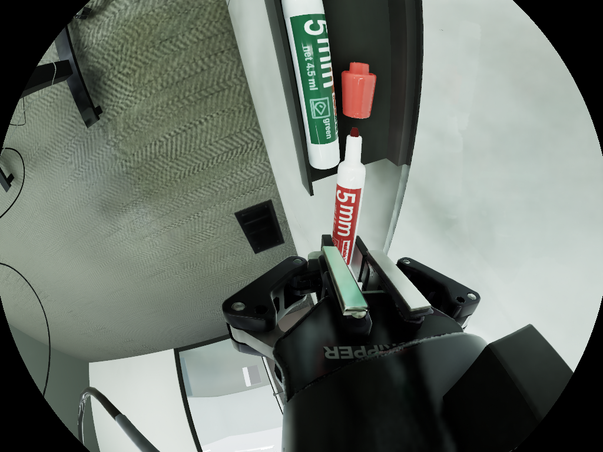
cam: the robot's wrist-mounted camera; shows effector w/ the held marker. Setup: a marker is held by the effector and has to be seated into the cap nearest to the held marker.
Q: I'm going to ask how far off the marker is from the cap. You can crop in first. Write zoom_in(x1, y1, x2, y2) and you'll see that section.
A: zoom_in(300, 80, 400, 180)
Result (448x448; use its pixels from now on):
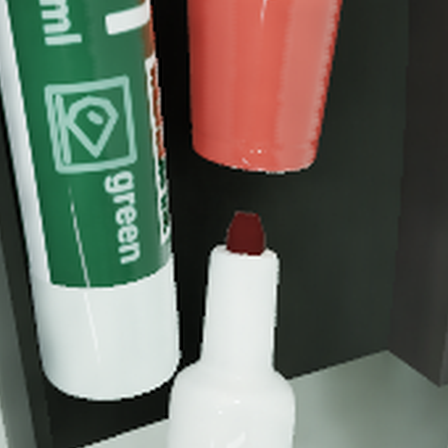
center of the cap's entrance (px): (253, 152)
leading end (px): (247, 213)
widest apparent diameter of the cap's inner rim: 108 px
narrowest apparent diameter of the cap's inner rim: 31 px
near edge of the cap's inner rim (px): (252, 169)
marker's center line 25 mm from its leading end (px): (233, 394)
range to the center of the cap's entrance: 12.6 cm
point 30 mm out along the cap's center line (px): (235, 352)
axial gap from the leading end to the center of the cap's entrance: 0.0074 m
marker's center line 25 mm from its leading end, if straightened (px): (231, 377)
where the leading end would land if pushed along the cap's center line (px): (251, 159)

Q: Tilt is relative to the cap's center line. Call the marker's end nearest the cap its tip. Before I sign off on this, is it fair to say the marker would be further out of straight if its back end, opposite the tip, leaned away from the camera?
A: No

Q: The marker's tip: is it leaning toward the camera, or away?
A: away

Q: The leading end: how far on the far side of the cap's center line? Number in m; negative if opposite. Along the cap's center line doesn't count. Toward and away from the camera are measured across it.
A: -0.0029

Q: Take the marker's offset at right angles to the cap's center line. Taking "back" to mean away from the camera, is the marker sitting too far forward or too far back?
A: too far forward

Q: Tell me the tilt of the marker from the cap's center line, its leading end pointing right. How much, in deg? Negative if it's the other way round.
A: -1
